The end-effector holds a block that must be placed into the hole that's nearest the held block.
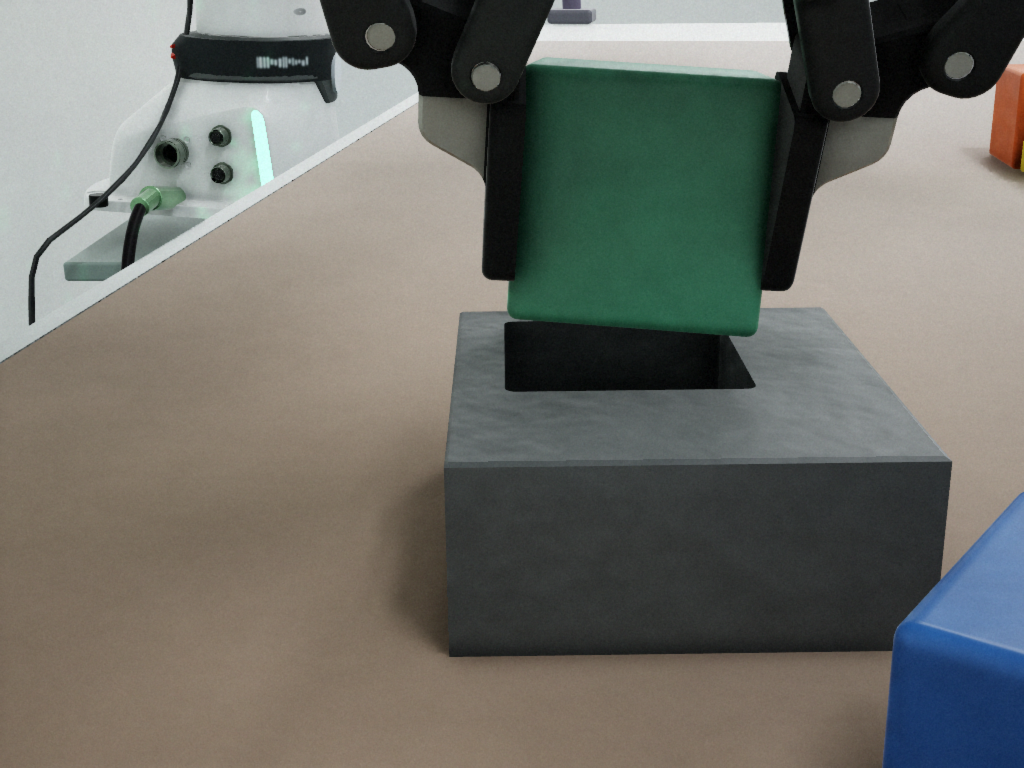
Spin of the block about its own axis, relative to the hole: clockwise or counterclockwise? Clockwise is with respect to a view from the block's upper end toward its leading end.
clockwise
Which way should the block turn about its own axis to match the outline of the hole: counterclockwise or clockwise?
counterclockwise
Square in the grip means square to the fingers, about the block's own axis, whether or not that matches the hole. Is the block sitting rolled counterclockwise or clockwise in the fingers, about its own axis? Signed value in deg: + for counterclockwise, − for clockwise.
-6
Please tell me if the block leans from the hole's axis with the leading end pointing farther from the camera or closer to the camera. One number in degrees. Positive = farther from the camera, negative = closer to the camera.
-4
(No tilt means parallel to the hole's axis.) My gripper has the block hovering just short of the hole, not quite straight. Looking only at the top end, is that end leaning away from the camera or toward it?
Away from the camera.
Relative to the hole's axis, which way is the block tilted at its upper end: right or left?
right
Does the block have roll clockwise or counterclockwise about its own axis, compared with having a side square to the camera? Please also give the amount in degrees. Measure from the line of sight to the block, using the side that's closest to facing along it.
1° counterclockwise
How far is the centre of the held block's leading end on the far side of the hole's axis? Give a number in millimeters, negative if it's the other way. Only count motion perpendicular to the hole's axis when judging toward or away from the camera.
1
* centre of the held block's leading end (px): (630, 304)
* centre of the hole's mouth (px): (620, 352)
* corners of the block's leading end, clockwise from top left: (524, 275), (738, 291), (757, 340), (505, 320)
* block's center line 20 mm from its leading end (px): (638, 212)
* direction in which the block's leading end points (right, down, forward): [-0.06, 0.96, 0.26]
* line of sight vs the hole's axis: 73°
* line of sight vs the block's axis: 78°
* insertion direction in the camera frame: [0.01, 0.95, 0.32]
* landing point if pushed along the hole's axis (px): (629, 351)
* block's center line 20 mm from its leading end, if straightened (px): (632, 212)
